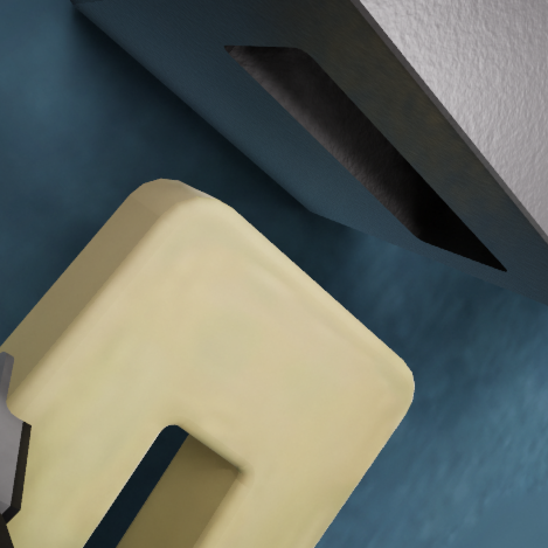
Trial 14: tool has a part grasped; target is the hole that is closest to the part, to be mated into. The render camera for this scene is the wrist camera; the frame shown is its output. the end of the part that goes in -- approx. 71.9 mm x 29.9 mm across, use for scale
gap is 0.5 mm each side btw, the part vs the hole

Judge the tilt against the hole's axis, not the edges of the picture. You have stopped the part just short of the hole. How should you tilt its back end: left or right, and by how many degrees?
Right, 4°
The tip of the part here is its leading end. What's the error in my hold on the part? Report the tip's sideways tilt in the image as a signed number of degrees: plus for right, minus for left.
4°
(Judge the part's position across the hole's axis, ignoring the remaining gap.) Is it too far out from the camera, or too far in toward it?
Too far out from the camera, 10.4 mm.
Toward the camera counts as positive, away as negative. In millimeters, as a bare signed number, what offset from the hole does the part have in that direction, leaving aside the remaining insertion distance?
-10.4
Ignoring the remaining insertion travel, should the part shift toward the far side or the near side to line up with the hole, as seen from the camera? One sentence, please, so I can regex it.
It should shift toward the near side.
